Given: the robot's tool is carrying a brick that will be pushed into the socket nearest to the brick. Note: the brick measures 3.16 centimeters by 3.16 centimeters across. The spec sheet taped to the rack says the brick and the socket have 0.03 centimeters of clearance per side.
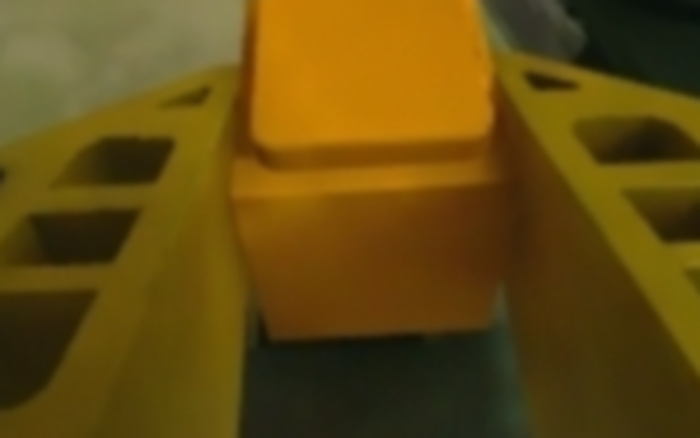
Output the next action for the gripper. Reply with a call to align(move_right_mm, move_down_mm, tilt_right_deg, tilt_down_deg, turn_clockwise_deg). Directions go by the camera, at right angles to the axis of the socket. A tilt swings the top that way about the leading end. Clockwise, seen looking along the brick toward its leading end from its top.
align(-4.1, -1.7, 4, 13, 0)
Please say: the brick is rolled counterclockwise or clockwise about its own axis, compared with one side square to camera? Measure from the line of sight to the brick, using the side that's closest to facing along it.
counterclockwise
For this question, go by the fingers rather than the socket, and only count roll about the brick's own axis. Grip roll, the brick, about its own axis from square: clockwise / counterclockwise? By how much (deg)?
counterclockwise, 1°
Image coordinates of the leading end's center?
(371,228)
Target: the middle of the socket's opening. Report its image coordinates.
(342,240)
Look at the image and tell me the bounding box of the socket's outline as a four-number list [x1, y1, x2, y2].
[246, 149, 445, 347]
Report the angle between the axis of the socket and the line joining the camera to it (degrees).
14°
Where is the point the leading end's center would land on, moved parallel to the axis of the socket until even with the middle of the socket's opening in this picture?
(365,250)
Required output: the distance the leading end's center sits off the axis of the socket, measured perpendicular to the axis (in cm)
0.44 cm
